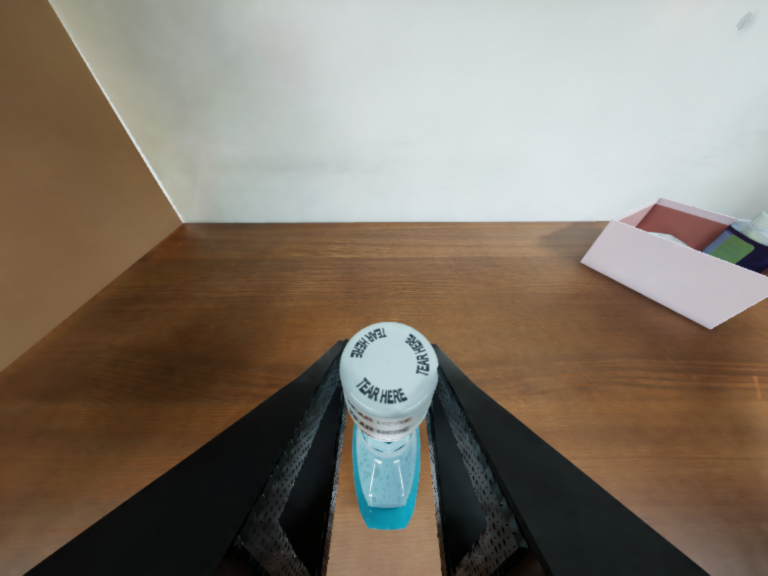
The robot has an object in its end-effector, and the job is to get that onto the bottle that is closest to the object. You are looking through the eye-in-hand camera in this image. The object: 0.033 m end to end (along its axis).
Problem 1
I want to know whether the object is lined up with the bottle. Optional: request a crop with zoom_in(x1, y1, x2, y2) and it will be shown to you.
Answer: zoom_in(310, 310, 470, 470)
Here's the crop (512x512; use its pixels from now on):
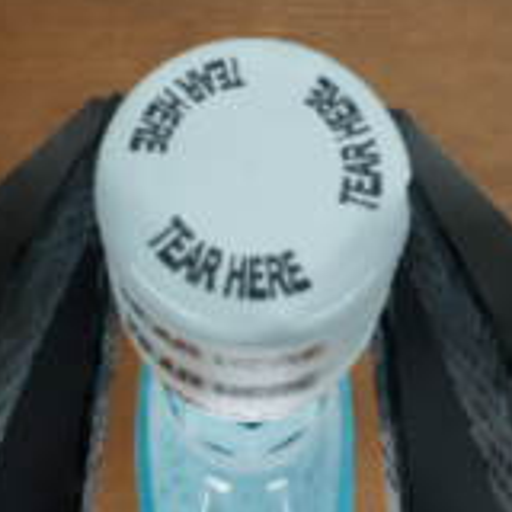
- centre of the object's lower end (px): (248, 277)
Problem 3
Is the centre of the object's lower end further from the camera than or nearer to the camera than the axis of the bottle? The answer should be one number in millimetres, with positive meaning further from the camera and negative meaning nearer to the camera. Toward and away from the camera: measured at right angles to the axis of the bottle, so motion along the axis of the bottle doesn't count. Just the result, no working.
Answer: 0
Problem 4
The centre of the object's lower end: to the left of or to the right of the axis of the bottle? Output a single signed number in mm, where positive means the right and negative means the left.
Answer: 0
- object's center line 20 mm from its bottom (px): (251, 215)
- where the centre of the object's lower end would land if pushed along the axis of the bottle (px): (245, 332)
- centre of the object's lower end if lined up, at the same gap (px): (249, 280)
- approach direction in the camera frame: [-0.01, 0.72, 0.69]
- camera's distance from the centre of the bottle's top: 12.4 cm
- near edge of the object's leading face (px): (241, 423)
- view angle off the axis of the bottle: 17 deg
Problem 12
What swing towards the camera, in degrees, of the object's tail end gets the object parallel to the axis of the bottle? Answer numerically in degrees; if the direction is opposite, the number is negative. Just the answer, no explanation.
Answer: -3
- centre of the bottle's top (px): (246, 335)
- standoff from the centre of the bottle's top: 21 mm
